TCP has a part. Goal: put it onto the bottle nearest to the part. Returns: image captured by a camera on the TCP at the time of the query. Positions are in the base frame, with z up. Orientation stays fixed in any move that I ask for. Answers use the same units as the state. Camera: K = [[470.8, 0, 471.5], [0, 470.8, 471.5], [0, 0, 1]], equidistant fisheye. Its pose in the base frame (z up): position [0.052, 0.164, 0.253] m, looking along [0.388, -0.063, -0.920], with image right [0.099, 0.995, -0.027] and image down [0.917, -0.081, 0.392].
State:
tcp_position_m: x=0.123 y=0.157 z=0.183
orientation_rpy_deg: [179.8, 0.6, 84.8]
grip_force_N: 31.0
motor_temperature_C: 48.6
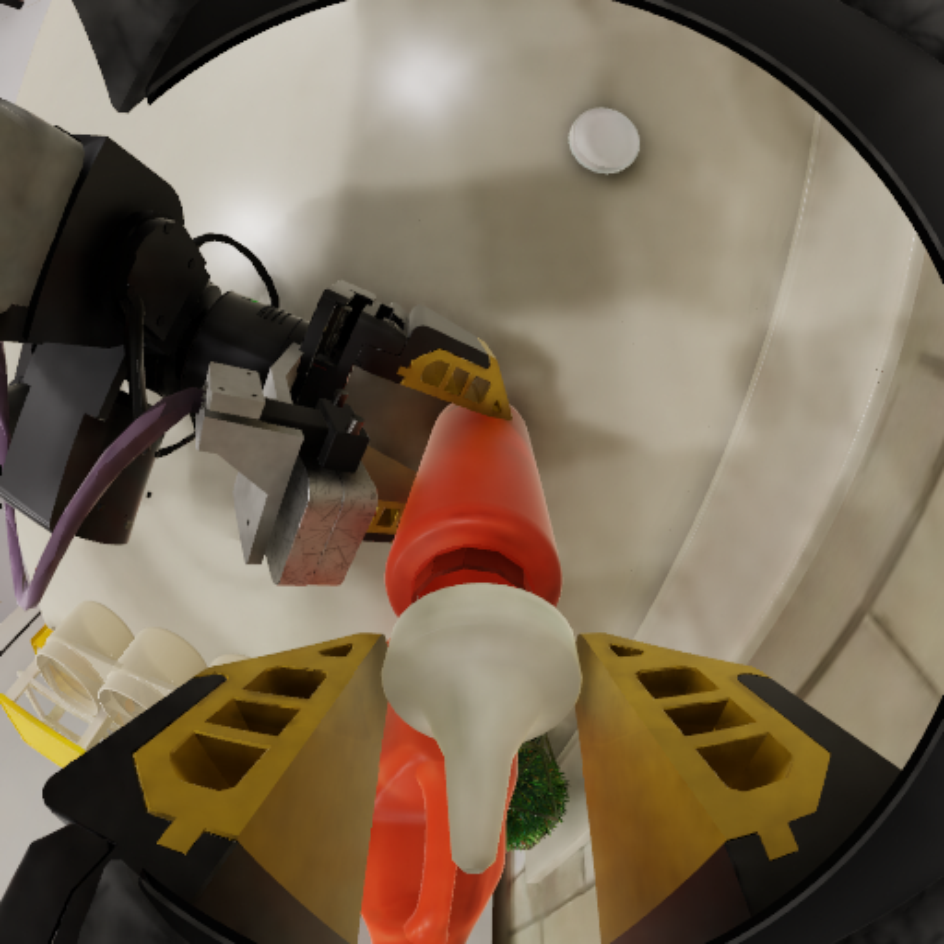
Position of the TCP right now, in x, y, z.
x=0.123 y=0.157 z=0.183
